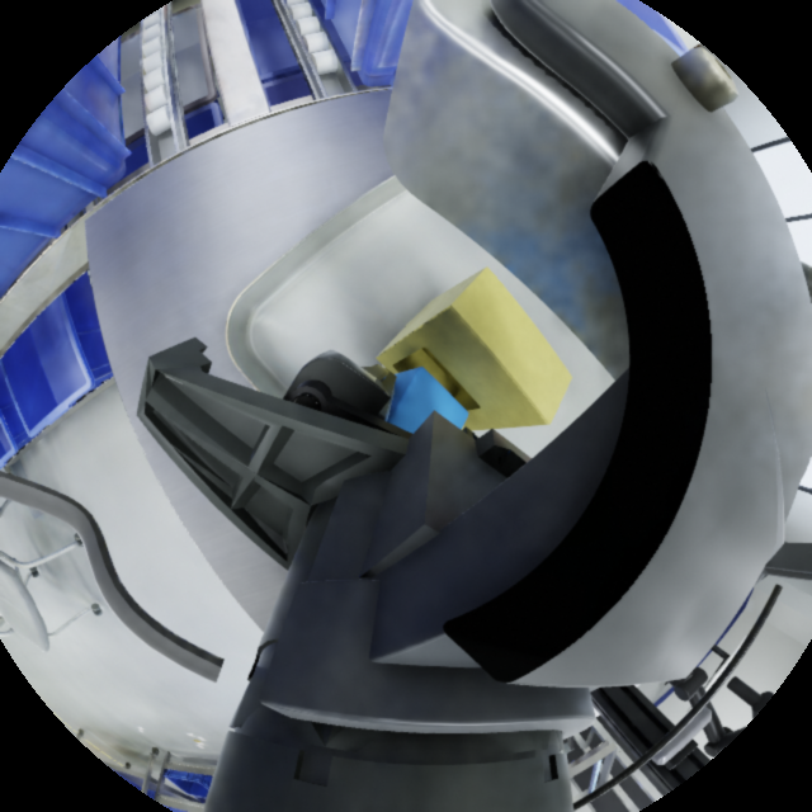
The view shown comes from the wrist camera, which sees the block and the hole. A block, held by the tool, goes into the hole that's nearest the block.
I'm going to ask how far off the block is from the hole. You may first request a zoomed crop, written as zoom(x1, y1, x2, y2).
zoom(360, 300, 540, 480)
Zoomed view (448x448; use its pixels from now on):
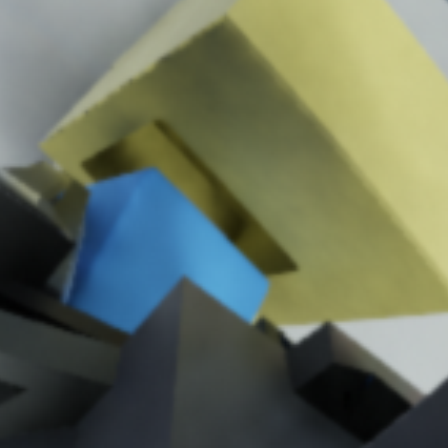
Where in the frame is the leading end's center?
x=162, y=234
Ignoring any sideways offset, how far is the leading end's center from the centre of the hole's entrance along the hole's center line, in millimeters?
6.8 mm
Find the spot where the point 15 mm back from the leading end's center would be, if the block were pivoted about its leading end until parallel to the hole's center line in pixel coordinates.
x=121, y=286
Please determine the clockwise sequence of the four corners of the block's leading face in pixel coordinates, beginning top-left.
x=57, y=190, x=155, y=162, x=275, y=282, x=167, y=290
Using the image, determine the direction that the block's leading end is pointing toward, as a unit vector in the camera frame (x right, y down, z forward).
[0.47, -0.79, 0.39]
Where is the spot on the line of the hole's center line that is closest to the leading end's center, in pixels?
x=164, y=235
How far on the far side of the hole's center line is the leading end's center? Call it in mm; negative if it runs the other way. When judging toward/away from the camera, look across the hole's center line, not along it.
0.2
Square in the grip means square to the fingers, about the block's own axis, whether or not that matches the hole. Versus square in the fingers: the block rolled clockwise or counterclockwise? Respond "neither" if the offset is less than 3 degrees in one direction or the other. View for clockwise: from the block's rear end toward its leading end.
Clockwise
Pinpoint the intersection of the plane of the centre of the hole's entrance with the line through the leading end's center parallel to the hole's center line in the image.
x=180, y=212
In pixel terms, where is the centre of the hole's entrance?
x=182, y=213
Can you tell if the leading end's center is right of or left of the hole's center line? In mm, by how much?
0.5 mm left
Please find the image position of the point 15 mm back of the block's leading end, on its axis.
x=130, y=291
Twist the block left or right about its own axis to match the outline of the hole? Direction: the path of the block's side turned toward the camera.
Left
